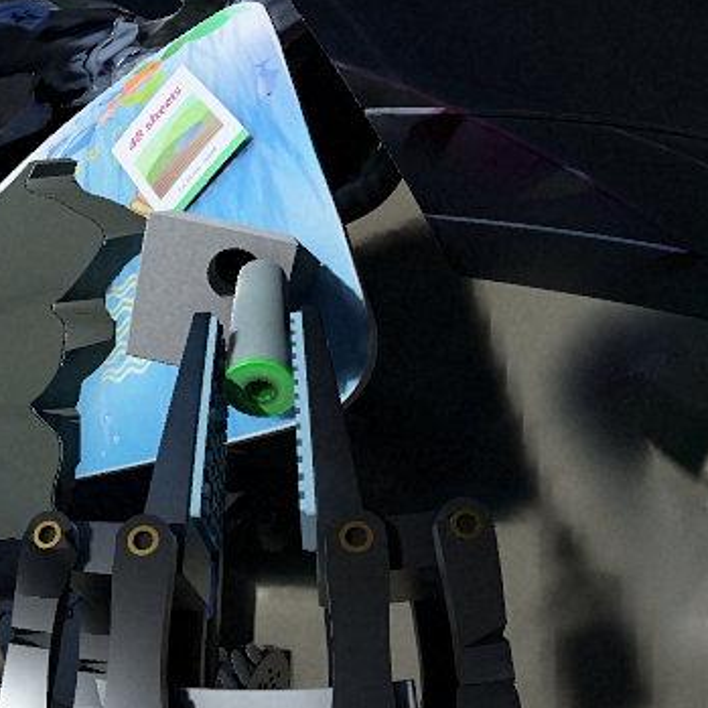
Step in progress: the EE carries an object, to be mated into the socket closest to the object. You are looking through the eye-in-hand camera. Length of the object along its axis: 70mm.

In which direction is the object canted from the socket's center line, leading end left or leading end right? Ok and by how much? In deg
Right, 1 degree

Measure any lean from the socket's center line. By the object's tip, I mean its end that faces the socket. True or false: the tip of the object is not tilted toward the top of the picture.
False

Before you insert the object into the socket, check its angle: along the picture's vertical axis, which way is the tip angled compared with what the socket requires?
Up

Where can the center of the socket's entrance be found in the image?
(235, 274)

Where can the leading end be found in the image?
(262, 279)

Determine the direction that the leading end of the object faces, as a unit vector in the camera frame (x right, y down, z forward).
[0.01, -0.53, 0.85]

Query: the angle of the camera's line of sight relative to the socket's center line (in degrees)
9 degrees

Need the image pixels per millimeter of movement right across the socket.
2.5

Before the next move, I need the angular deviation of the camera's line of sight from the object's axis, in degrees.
26 degrees

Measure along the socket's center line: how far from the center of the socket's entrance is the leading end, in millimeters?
Hard to tell from nearly end-on: about 0 to 13 mm. A side view would help.

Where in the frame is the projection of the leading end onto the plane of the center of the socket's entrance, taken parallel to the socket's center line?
(262, 276)
